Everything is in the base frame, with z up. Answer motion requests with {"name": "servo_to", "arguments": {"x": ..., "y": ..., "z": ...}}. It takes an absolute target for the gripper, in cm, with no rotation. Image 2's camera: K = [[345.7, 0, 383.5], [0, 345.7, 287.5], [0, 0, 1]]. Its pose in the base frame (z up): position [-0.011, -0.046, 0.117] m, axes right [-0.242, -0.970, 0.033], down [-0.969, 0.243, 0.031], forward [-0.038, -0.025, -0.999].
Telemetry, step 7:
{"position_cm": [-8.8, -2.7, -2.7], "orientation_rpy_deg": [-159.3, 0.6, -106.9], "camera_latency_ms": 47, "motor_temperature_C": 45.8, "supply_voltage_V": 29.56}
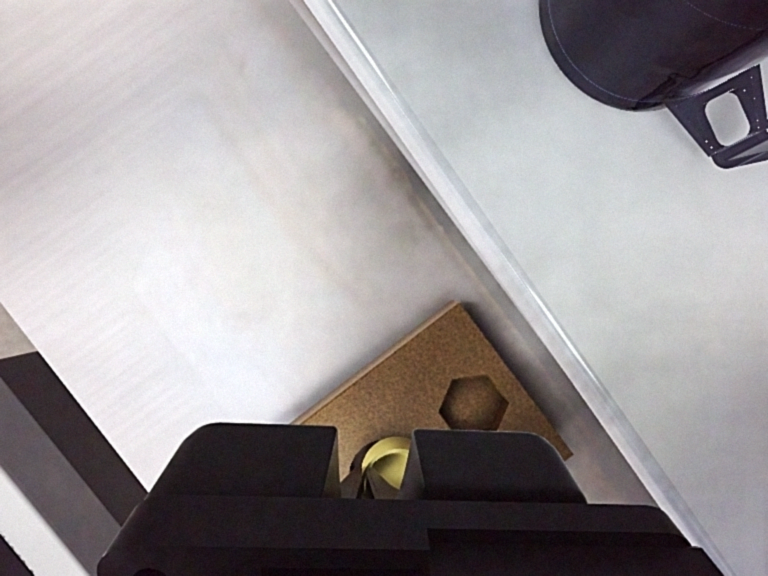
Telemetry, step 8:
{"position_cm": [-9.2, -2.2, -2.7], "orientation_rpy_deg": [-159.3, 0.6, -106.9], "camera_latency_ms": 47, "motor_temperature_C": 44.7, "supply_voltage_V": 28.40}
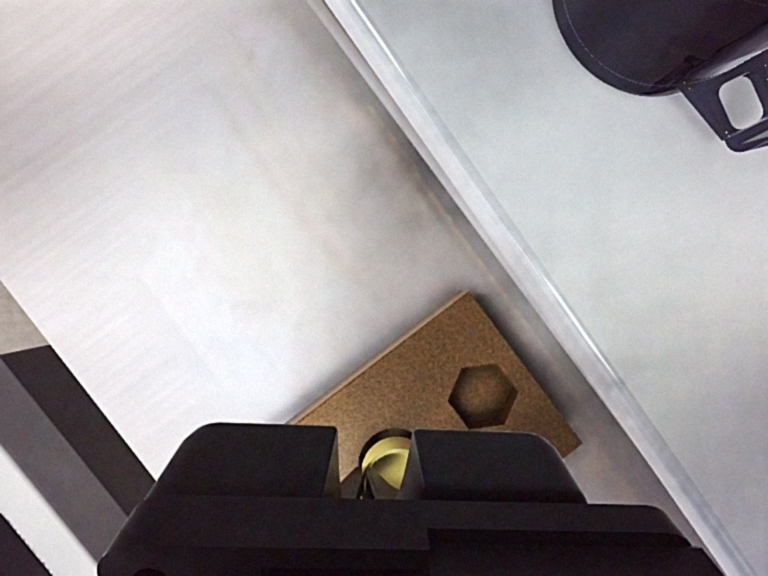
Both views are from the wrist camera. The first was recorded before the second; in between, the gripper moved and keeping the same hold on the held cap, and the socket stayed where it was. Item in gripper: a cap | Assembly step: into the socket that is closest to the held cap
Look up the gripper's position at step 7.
[-8.8, -2.7, -2.7]
